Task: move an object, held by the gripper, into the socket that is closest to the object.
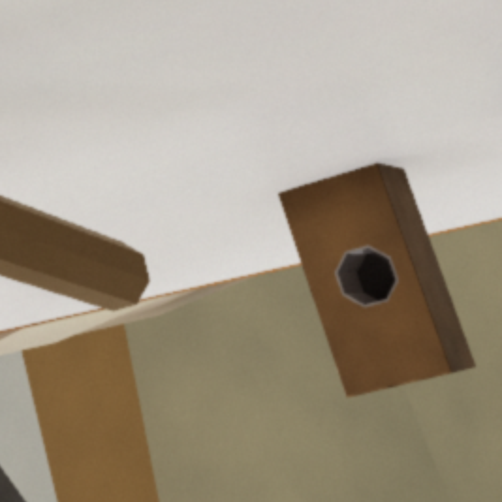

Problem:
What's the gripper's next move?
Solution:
Swing the object's back end 6° right and 9° down in the image, pivoting on its leading end. Move the object 3.2 mm right. Then slide it straight in.
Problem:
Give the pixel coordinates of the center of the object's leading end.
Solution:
(117, 276)
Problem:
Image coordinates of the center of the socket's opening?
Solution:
(366, 276)
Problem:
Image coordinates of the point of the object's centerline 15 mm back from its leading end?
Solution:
(63, 257)
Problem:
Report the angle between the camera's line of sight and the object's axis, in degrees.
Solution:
28
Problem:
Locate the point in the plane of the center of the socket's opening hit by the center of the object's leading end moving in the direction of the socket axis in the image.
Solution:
(349, 274)
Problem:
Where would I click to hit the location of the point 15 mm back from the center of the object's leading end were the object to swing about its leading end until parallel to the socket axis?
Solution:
(75, 276)
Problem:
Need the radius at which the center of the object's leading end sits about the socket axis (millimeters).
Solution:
3.2
